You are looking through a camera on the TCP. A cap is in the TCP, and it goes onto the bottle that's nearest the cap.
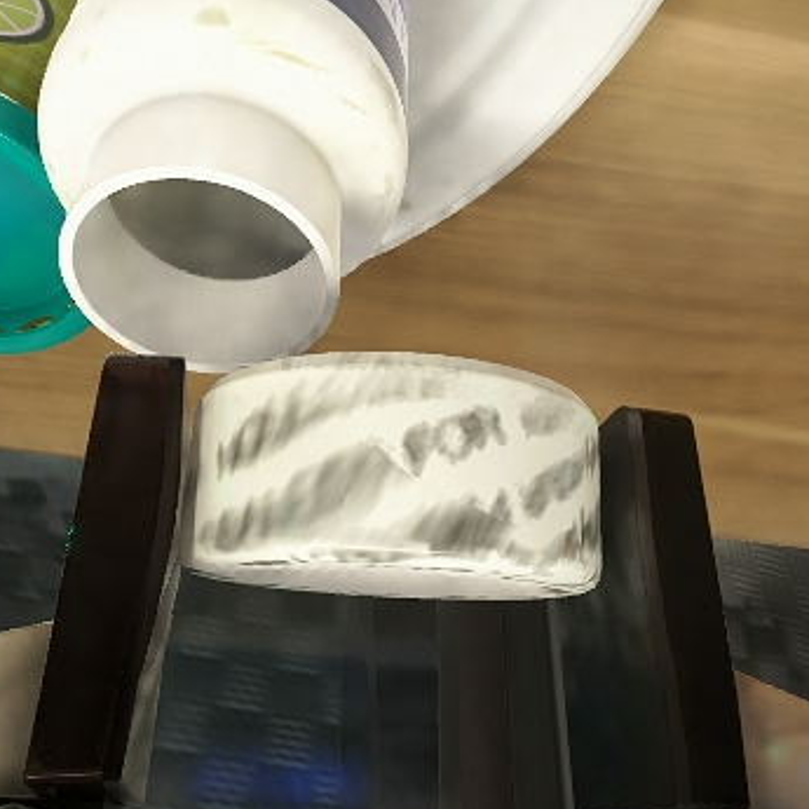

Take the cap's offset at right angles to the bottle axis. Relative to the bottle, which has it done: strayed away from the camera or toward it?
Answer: toward
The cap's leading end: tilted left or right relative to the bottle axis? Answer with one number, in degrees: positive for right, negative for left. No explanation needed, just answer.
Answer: -1.4
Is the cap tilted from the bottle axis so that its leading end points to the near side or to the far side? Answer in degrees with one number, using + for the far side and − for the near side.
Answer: -21.7
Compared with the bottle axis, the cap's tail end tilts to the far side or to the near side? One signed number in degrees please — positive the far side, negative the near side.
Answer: 21.7
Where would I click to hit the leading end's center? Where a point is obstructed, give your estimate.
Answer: (396, 412)
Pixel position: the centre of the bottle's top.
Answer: (200, 284)
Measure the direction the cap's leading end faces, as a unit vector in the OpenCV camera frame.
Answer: [0.06, -0.97, 0.24]
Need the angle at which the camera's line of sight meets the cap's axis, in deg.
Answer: 74.0°
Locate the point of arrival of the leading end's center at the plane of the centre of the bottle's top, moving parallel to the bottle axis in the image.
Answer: (398, 289)
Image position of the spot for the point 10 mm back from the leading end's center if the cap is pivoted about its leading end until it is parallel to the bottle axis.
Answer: (394, 497)
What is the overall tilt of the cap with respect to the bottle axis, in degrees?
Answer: 21.7°
